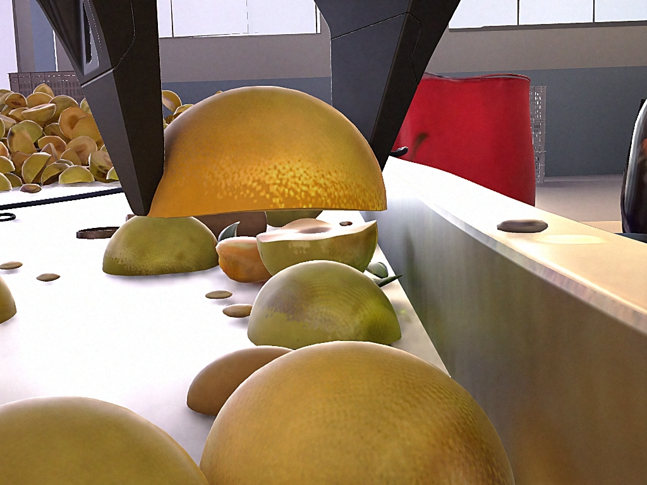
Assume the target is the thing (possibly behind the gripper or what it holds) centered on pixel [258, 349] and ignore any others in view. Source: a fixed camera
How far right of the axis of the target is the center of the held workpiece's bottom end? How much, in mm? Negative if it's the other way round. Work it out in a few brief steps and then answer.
Lower end at (263, 213), target at (258, 349)
Gap along the axis ≈ 36.2 mm
Pushed straight on, it lands at (269, 345)
Its miss has a component of 11.6 px right
Scale that way ≈ 3.72 px/mm
Offset = 11.6 / 3.72 = 3.1 mm
So: 3.1

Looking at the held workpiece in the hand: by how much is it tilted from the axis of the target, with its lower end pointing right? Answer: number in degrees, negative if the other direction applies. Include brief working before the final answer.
Lower end at (263, 213)
30 mm back along its center line: (262, 99)
If it were straight, that would be at (258, 98)
The difference has a component of 4.0 px right
At about 3.85 px/mm, that's 4.0 / 3.85 = 1.0 mm
Its top leans asin(1.0 / 30) = 2° that way, so its lower end points left
So: -2

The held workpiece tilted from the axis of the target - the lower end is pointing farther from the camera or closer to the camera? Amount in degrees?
closer, 4 degrees
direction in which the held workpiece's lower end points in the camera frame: [0.01, 1.00, 0.08]
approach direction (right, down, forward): [0.03, 0.99, 0.14]
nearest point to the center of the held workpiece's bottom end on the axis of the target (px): (251, 215)
